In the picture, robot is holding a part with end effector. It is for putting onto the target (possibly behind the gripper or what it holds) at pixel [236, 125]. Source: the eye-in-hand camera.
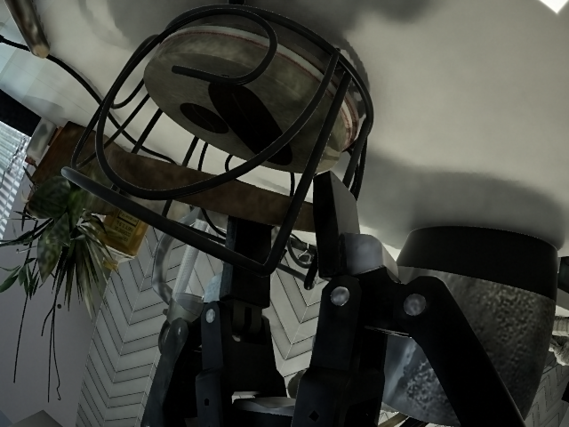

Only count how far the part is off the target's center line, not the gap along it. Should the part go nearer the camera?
No
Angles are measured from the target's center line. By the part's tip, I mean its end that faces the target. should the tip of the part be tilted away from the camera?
yes
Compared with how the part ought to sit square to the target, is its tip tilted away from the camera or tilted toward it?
Toward it
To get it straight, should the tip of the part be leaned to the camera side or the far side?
Lean it 10° to the far side.
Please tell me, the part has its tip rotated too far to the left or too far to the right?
Too far to the left.
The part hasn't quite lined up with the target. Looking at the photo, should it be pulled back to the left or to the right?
It should be pulled back to the left.
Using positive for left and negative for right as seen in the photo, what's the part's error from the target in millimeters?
-5 mm
